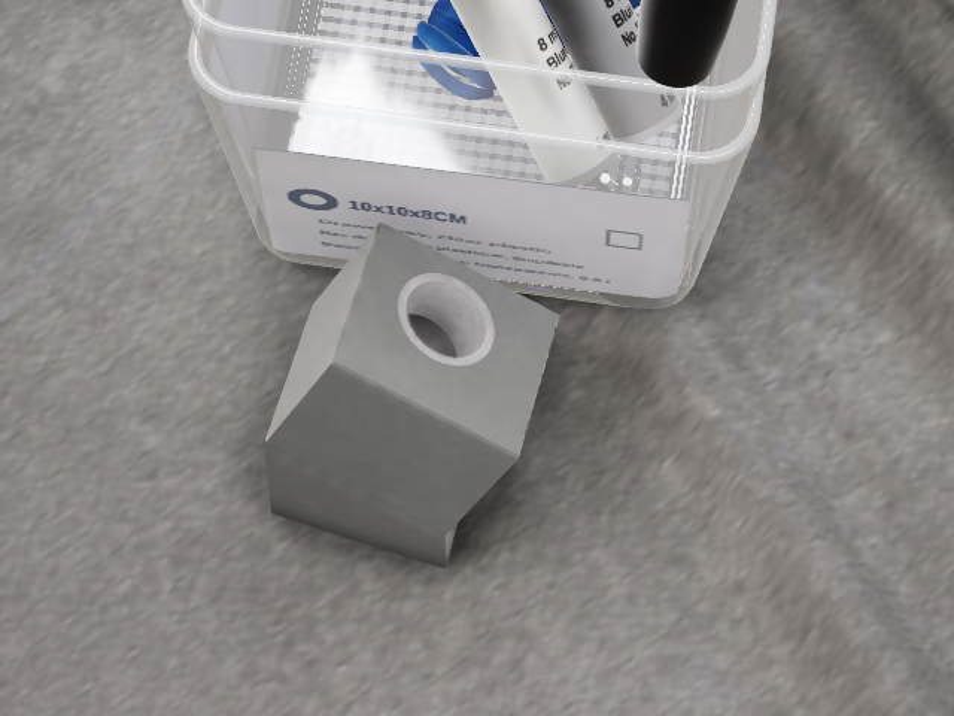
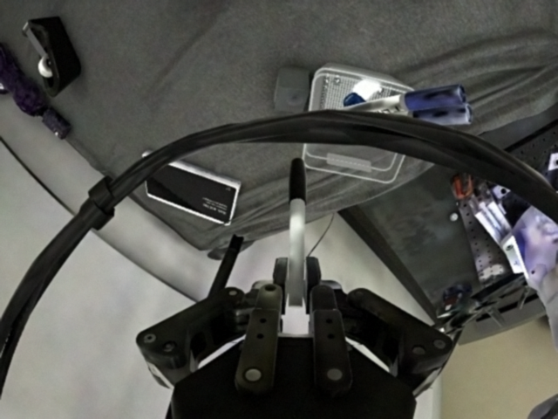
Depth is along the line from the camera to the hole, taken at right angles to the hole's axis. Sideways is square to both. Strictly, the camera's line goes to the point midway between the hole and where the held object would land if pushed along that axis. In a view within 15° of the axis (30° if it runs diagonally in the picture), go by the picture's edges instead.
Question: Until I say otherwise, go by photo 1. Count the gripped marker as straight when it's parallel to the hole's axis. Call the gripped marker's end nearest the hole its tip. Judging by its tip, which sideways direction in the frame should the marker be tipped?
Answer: Left
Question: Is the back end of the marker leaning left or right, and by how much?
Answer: Left, 17.1°
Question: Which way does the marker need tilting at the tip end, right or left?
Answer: Left
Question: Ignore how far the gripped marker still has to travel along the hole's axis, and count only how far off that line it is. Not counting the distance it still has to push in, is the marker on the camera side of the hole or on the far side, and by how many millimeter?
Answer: On the far side, 3.7 mm.
